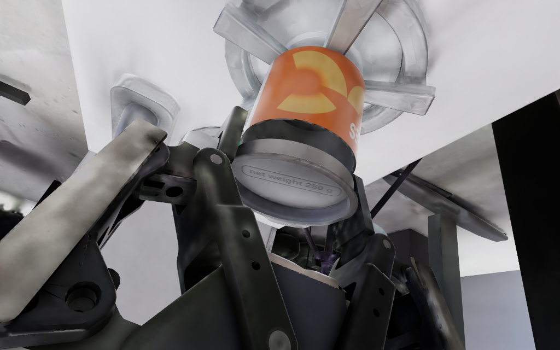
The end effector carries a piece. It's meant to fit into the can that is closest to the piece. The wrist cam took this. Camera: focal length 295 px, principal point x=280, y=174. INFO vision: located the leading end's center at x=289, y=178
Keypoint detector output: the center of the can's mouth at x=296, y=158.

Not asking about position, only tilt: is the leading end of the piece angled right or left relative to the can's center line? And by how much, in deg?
0 degrees

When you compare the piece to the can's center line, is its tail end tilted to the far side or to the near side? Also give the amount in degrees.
Far side, 1 degree

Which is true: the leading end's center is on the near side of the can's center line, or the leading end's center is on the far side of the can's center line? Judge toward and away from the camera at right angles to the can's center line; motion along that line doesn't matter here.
Near side

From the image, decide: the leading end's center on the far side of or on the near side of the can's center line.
Near side
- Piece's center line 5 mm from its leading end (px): x=287, y=187
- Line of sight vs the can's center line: 56 degrees

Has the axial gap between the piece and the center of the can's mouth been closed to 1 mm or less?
No
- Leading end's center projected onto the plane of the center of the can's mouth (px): x=298, y=144
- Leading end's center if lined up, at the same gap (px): x=288, y=191
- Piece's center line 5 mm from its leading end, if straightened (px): x=287, y=187
